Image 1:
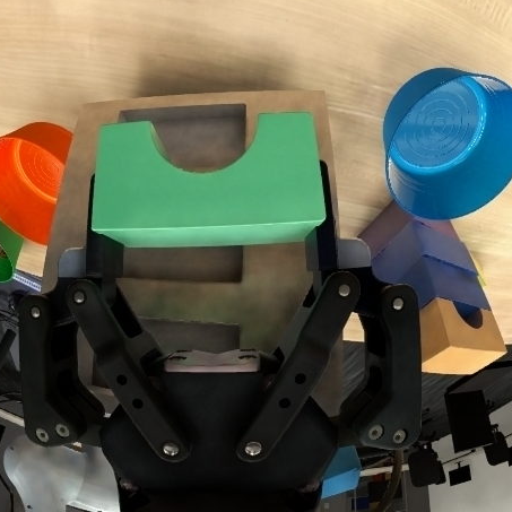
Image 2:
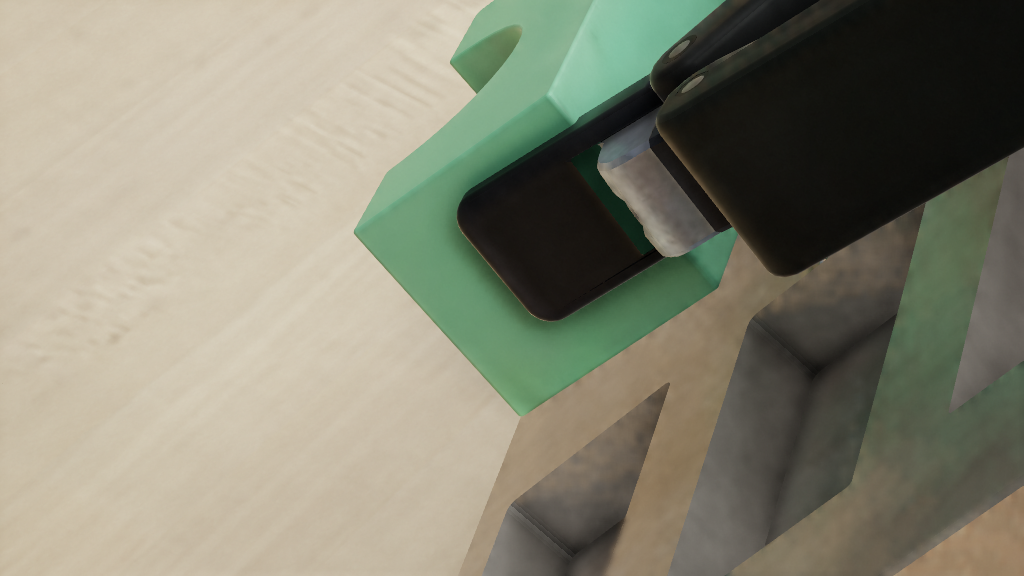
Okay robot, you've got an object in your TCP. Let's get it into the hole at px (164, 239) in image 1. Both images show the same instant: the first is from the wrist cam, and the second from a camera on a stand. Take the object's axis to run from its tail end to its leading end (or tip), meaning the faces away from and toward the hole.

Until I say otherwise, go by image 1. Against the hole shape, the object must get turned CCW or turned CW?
CW
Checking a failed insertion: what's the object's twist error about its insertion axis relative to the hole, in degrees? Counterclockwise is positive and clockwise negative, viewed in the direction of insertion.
4°
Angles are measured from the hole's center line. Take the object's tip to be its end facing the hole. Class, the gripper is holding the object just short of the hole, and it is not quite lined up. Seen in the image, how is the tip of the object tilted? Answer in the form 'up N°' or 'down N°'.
up 6°
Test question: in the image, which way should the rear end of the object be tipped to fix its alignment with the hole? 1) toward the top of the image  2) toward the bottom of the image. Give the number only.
1
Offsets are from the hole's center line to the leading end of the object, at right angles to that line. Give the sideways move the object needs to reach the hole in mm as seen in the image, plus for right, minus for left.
-27.7 mm
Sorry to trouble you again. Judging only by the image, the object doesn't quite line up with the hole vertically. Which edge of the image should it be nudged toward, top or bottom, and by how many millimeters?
Bottom, 9.8 mm
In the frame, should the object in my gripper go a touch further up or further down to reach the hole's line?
down
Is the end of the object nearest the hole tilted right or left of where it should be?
left
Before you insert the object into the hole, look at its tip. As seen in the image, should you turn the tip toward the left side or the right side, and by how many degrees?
The right side, 3 degrees
